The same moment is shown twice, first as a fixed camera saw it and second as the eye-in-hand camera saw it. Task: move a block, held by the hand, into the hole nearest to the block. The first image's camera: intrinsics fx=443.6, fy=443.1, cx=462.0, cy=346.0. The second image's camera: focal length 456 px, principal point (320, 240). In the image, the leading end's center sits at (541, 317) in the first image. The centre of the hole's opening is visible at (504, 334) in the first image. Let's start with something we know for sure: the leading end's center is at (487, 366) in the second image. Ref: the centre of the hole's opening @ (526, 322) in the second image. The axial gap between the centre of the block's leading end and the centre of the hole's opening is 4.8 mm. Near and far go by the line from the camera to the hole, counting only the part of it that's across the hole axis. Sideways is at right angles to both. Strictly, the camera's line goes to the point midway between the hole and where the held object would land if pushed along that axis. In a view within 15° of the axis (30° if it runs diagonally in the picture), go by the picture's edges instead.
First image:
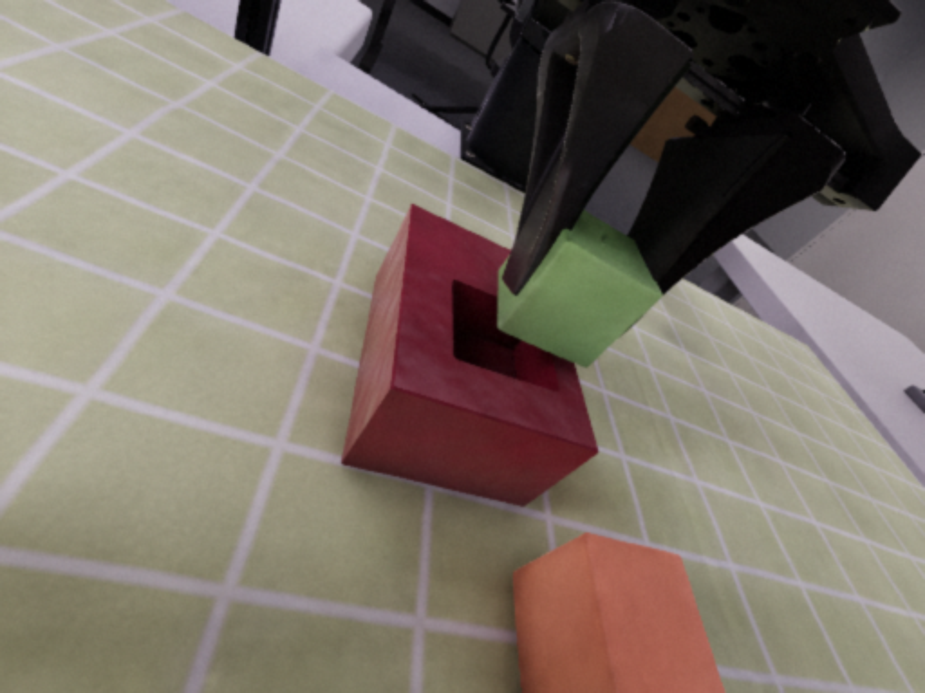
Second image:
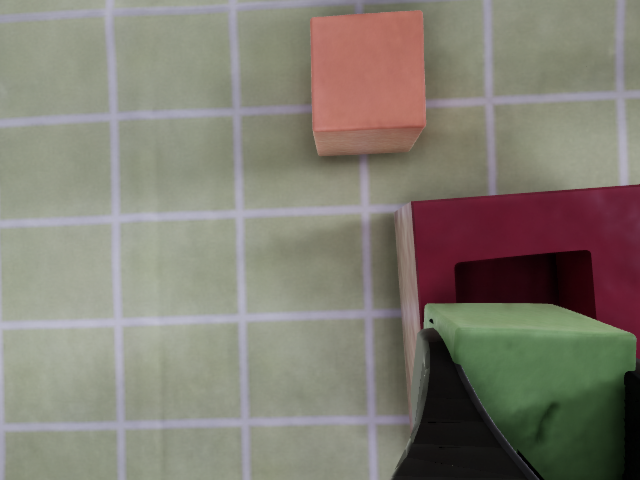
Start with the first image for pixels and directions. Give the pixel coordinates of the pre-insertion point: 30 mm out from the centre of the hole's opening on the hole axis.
(560, 266)
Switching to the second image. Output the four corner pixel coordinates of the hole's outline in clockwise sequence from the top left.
(451, 259), (590, 249), (602, 386), (462, 394)
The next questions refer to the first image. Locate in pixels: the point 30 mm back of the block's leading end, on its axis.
(598, 251)
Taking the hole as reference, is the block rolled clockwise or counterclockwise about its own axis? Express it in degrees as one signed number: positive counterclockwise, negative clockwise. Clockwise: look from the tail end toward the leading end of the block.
-6
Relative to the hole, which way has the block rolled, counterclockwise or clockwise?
Clockwise
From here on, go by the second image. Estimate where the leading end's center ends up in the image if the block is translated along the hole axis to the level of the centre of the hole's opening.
(481, 361)
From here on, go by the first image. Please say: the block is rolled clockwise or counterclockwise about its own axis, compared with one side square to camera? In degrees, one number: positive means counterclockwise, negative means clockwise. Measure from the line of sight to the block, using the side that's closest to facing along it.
27
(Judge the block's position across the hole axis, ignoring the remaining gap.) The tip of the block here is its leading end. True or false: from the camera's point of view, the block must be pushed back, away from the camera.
False
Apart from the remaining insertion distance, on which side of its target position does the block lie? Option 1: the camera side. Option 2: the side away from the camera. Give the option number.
2
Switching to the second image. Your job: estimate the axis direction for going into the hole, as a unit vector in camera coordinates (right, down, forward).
[0.04, 0.02, 1.00]
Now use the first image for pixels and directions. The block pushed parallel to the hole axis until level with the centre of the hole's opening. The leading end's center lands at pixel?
(533, 326)
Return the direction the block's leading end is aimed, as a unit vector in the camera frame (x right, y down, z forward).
[-0.48, 0.63, 0.61]
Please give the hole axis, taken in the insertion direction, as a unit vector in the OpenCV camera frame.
[-0.48, 0.63, 0.61]
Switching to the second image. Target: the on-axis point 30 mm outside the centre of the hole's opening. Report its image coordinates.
(584, 344)
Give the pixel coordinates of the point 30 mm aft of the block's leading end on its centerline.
(535, 404)
